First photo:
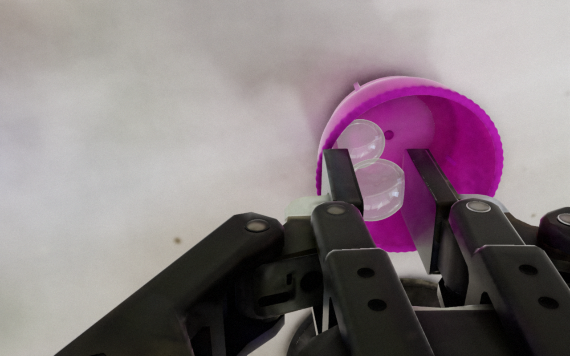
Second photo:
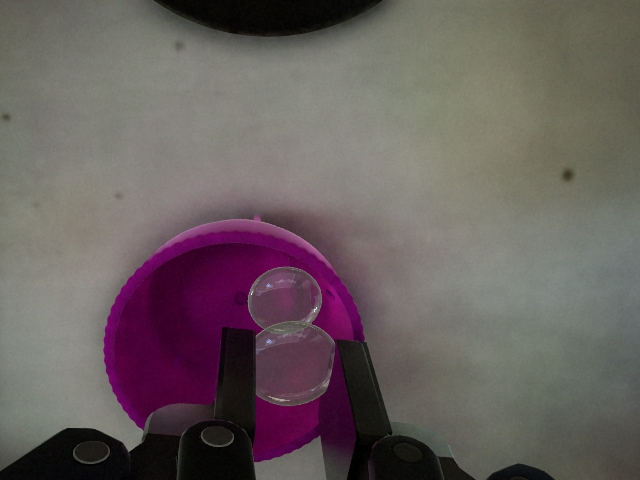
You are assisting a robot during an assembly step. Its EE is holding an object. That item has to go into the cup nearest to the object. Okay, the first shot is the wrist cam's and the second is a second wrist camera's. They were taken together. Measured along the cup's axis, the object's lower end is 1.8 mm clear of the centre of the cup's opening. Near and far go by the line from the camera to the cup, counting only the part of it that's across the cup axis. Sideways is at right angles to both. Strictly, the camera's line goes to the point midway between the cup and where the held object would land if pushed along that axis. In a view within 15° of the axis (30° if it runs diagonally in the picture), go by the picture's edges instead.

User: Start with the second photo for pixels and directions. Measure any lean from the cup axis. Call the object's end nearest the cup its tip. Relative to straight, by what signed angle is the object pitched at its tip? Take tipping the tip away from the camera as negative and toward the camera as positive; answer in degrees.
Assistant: +3°
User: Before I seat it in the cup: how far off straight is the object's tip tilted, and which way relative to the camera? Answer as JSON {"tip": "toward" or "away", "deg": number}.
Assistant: {"tip": "toward", "deg": 3}
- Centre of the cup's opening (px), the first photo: (410, 177)
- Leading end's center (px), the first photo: (372, 186)
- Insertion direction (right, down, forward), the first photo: [-0.04, -0.48, 0.88]
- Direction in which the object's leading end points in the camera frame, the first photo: [-0.02, -0.43, 0.90]
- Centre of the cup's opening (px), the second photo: (235, 356)
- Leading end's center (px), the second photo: (290, 358)
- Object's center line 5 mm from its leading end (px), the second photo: (291, 370)
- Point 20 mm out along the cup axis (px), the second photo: (232, 403)
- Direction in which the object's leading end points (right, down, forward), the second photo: [-0.09, -0.38, 0.92]
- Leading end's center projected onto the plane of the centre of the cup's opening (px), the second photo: (290, 354)
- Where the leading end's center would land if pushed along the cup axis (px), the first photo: (370, 184)
